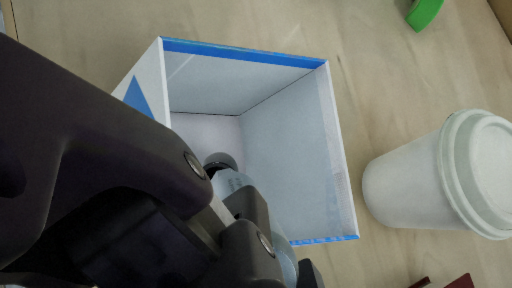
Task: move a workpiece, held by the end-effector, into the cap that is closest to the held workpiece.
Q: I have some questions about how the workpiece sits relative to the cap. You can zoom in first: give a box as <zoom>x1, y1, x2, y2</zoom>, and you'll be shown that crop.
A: <zoom>190, 120, 290, 220</zoom>
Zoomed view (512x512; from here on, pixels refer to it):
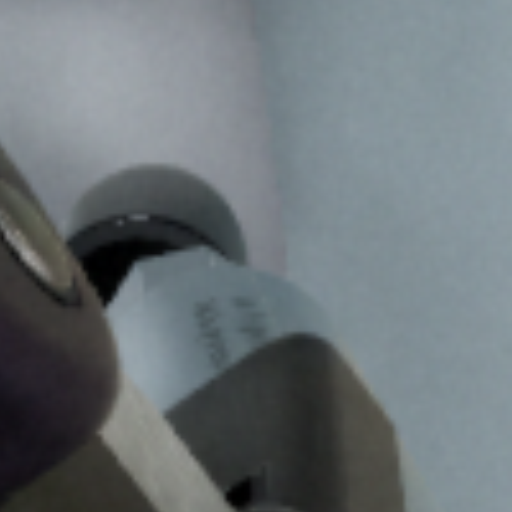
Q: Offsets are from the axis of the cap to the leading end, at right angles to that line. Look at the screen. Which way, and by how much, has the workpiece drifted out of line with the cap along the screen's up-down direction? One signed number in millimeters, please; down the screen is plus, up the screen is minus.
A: -4.1 mm
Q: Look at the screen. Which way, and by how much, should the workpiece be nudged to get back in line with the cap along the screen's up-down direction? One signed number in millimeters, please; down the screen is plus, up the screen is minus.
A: +4.1 mm
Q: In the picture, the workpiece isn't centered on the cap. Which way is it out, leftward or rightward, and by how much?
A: Rightward, 5.6 mm
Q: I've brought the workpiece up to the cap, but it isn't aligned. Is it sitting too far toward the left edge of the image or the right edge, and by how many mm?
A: The right edge, 5.6 mm
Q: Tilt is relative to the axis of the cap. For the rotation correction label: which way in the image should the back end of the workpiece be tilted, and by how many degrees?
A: Left, 4°
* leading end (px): (189, 333)
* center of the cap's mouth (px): (138, 325)
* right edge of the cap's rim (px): (229, 325)
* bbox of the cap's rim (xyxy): [49, 237, 228, 411]
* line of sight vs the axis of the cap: 14 deg
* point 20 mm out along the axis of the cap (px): (128, 377)
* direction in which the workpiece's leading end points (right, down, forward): [-0.11, -0.11, 0.99]
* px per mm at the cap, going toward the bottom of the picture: 9.9
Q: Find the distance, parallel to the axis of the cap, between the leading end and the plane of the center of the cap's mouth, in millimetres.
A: Hard to tell when looking along the axis: roughly 12 to 38 mm. A look from the side would help.
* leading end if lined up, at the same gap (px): (128, 378)
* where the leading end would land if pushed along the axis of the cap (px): (194, 285)
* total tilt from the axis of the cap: 5 deg
